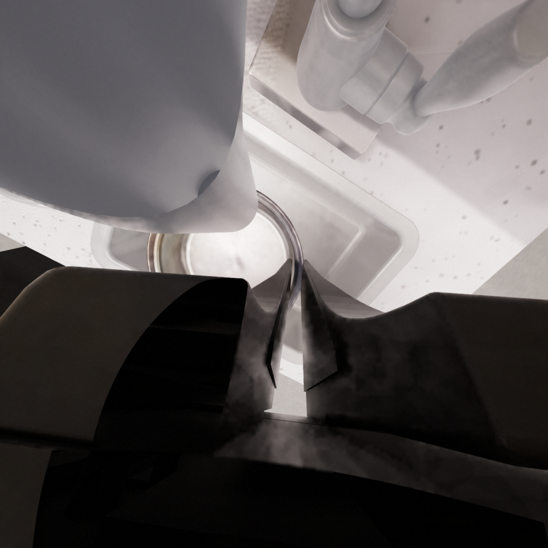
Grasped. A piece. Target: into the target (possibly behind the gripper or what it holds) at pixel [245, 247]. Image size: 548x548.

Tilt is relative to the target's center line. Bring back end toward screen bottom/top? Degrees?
Toward screen bottom, 8°
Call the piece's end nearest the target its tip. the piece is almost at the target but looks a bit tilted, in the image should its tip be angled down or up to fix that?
its tip should be angled up.
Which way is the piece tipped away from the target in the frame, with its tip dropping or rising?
dropping
